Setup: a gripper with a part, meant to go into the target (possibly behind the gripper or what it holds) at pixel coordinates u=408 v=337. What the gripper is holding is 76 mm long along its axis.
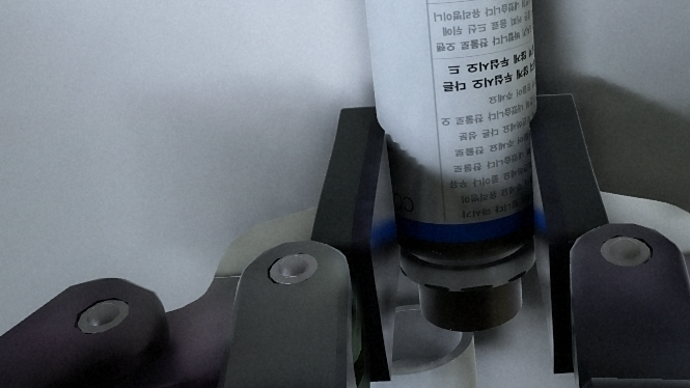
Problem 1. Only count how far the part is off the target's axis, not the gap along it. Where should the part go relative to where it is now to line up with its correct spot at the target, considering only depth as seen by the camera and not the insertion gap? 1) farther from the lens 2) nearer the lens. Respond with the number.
1
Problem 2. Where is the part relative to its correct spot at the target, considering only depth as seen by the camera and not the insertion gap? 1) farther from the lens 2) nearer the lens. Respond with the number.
2
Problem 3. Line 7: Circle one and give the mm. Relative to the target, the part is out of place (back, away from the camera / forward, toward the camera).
Forward, toward the camera, 2 mm
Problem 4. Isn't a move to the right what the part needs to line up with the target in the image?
No
